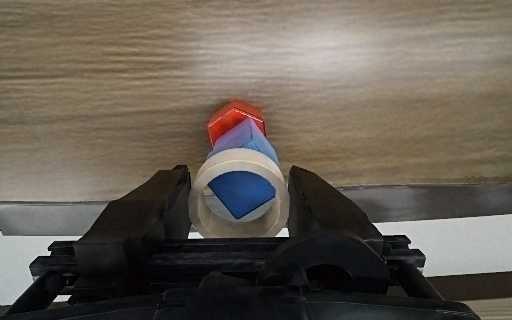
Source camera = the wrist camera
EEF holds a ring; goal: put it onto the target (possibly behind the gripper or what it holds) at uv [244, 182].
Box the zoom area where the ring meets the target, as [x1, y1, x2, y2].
[140, 120, 310, 290]
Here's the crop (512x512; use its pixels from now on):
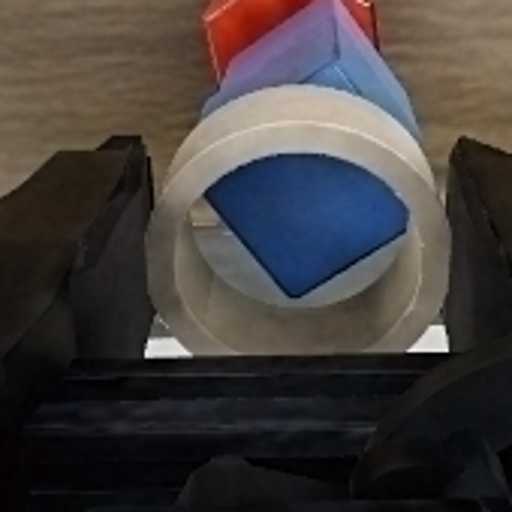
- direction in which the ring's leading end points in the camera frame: [-0.05, -0.35, 0.93]
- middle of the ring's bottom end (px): [300, 213]
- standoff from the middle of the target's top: 2.9 mm
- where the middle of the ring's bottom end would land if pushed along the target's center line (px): [301, 204]
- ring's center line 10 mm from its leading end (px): [300, 247]

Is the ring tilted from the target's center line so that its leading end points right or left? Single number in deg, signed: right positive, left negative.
-1
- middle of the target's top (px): [313, 189]

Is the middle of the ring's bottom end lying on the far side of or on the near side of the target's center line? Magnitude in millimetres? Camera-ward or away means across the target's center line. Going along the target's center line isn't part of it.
2.6 mm to the far side

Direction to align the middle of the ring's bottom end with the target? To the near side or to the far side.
near side
